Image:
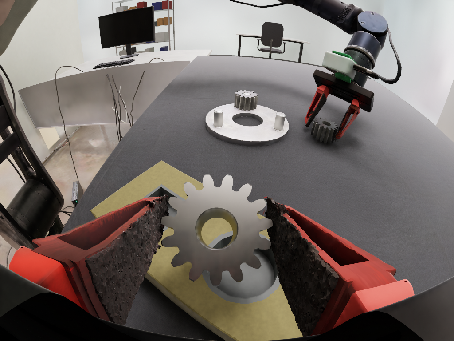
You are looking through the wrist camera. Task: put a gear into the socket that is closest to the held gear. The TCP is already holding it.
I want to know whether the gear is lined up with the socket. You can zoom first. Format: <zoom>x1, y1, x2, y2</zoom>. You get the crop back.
<zoom>120, 111, 350, 341</zoom>
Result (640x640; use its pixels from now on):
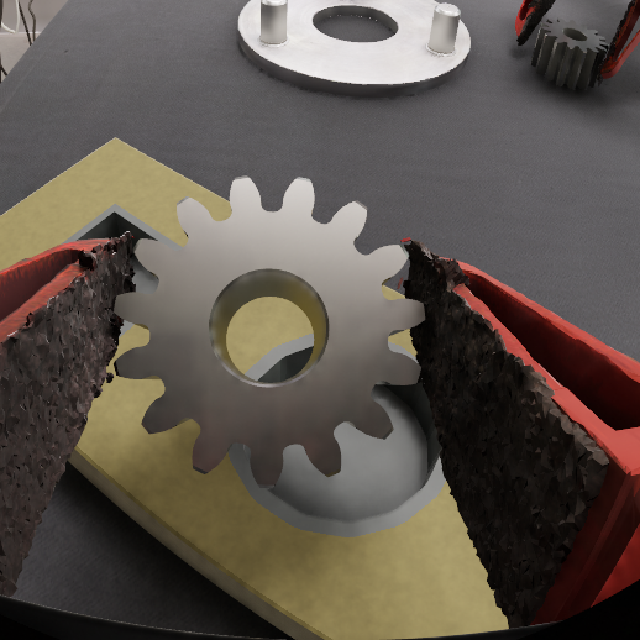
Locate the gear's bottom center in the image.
(270, 339)
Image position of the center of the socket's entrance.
(343, 425)
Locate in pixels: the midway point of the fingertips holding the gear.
(270, 303)
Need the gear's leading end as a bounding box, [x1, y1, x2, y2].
[148, 222, 391, 461]
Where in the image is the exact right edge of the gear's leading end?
(392, 352)
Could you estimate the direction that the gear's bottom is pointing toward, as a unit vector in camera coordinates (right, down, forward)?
[-0.04, 0.35, 0.94]
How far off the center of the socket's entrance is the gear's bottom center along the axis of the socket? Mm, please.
36.4 mm
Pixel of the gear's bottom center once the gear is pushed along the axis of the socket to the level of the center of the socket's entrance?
(270, 427)
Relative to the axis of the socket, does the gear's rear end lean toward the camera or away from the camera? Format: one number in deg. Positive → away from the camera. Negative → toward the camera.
-29
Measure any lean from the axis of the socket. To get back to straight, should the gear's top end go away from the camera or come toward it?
Away
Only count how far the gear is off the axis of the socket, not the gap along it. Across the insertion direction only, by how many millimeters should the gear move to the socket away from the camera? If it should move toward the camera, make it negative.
+2.5 mm
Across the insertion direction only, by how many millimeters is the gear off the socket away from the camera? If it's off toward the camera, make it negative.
-2.5 mm
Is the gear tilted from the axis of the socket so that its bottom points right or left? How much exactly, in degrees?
4 deg left
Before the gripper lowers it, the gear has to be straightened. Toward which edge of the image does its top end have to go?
Left
